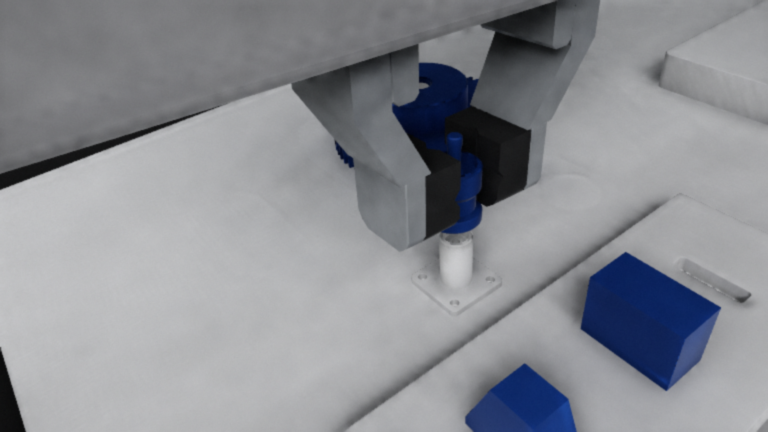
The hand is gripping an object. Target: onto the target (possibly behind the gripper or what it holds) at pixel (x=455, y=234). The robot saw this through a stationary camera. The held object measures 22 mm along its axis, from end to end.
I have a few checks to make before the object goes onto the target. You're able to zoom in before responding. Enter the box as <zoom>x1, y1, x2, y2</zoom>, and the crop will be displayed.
<zoom>370, 70, 570, 270</zoom>
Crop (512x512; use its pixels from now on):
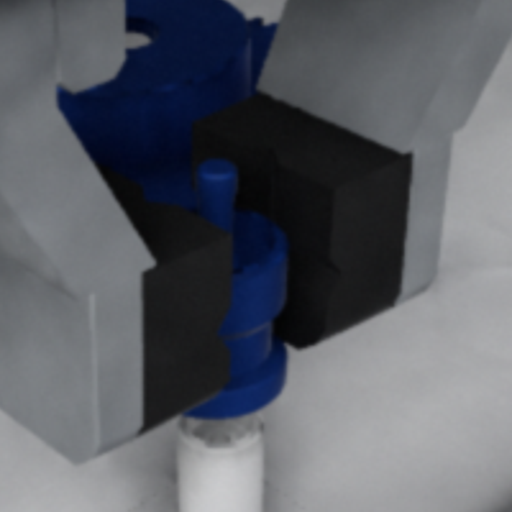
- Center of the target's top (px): (219, 422)
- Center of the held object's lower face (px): (211, 377)
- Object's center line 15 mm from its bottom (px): (214, 235)
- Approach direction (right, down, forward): [0.08, 0.78, 0.62]
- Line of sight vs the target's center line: 49 deg
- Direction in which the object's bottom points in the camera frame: [0.04, 0.81, 0.58]
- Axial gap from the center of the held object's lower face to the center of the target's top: 7 mm
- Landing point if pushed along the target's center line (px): (211, 438)

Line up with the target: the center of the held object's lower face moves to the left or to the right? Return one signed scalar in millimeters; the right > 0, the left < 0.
1

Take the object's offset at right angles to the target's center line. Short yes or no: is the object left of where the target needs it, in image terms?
Yes

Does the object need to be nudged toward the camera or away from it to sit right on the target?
Away from it

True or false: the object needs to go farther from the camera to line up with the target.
True

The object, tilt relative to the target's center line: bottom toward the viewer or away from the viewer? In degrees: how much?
3 deg toward

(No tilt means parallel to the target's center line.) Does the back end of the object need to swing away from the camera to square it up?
No
